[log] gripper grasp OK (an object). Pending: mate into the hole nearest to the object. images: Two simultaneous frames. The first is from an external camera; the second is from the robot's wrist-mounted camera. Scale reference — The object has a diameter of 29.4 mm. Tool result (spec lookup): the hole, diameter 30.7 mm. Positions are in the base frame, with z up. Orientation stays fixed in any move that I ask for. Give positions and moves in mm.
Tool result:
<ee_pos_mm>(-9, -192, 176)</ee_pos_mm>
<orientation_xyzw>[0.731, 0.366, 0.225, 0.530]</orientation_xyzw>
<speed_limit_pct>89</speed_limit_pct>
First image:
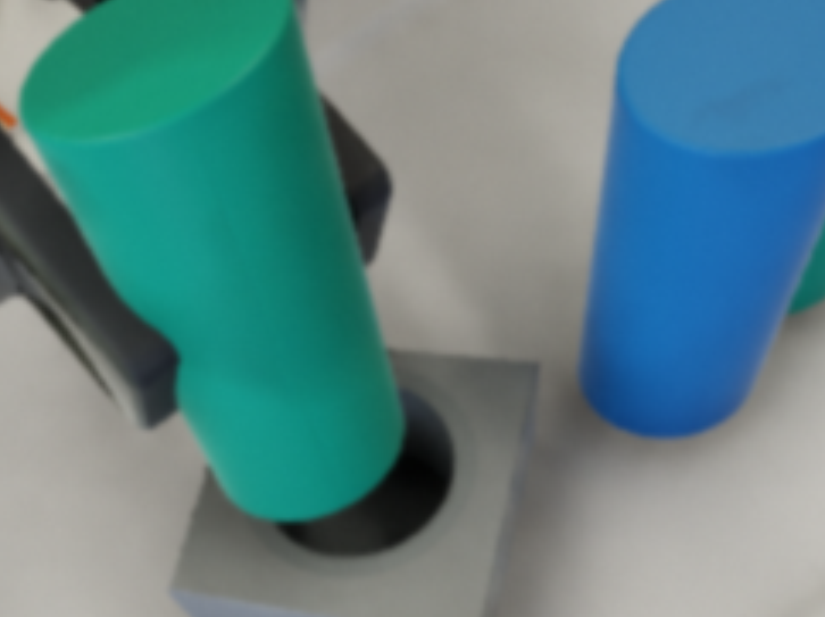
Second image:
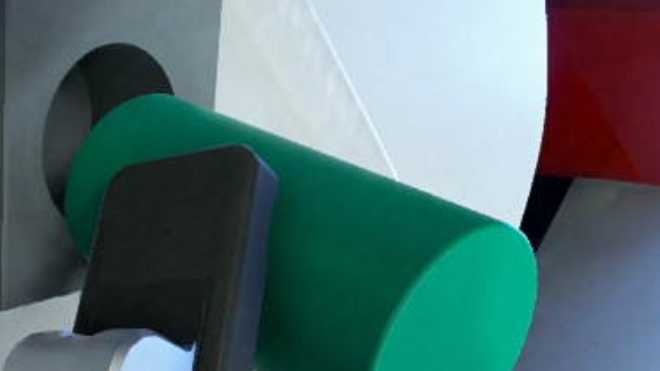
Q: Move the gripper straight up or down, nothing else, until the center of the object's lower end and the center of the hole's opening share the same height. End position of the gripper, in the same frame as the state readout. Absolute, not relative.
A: (-9, -192, 170)
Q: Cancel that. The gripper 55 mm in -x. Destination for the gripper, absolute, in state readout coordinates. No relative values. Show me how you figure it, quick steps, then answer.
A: Now at (-9, -192, 176)
Move by (-55, 0, 0)
x: -9 - 55 = -64
y: -192 + 0 = -192
z: 176 + 0 = 176
So: (-64, -192, 176)
